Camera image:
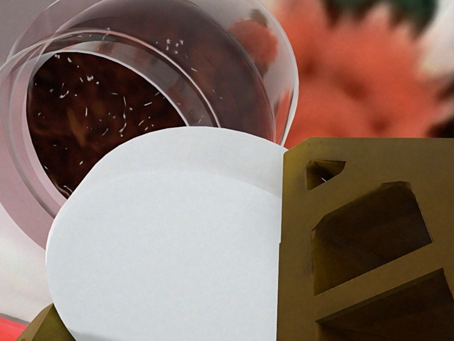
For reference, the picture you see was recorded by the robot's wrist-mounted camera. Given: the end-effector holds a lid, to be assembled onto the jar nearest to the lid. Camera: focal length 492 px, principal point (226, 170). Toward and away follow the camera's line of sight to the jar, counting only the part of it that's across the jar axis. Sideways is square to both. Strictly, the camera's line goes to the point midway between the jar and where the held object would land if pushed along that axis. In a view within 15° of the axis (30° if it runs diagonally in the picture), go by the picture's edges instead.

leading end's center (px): (214, 265)
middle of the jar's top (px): (89, 172)
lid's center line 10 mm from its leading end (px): (201, 304)
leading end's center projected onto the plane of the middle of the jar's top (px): (221, 249)
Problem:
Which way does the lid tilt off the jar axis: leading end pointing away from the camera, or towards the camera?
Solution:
towards
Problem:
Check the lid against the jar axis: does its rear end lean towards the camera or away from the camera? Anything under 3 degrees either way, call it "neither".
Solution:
neither
